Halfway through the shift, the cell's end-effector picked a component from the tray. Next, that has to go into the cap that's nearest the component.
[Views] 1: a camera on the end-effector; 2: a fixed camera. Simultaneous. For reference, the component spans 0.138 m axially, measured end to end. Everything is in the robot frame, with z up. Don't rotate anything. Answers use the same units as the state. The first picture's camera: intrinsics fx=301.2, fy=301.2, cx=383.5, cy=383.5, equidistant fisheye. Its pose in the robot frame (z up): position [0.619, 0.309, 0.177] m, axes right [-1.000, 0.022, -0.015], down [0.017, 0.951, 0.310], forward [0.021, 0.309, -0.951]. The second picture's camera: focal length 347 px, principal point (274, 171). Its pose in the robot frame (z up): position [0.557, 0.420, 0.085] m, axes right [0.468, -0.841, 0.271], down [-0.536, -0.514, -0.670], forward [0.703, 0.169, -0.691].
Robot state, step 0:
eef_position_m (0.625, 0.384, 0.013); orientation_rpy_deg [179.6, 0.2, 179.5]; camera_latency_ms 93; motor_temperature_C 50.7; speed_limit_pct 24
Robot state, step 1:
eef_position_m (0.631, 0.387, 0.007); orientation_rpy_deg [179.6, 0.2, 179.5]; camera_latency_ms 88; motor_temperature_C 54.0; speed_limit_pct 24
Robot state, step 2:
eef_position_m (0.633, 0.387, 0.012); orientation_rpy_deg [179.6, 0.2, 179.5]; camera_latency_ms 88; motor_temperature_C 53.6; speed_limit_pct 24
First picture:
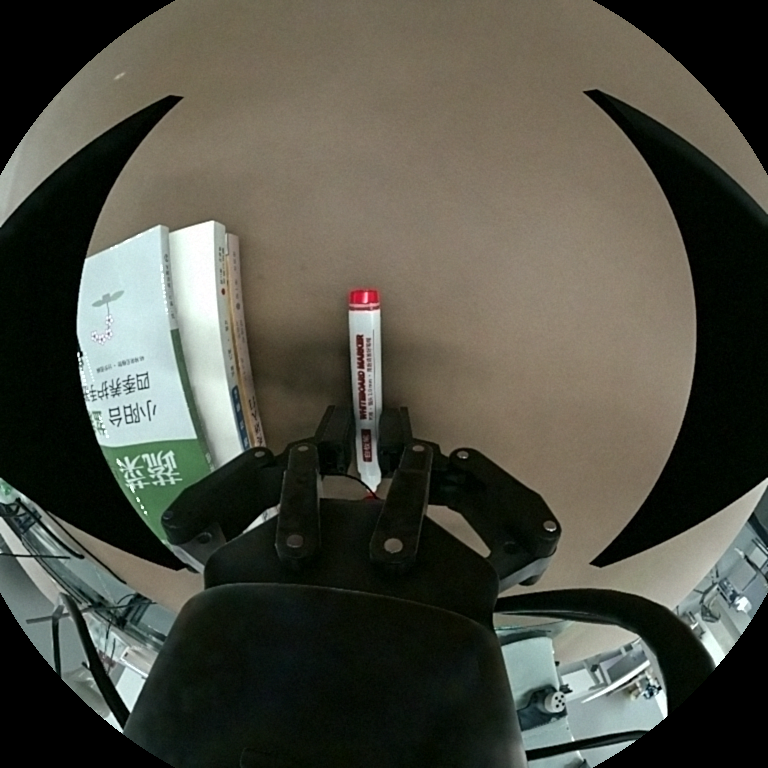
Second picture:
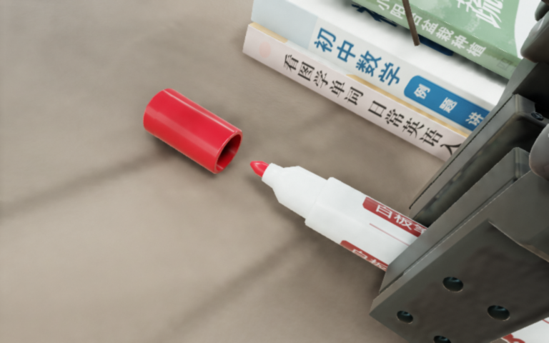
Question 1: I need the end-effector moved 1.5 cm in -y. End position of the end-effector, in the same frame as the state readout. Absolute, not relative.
(0.633, 0.372, 0.012)
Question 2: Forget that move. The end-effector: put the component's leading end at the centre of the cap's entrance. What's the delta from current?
(0.001, 0.009, -0.002)
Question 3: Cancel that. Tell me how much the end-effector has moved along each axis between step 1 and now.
(0.002, 0.000, 0.005)
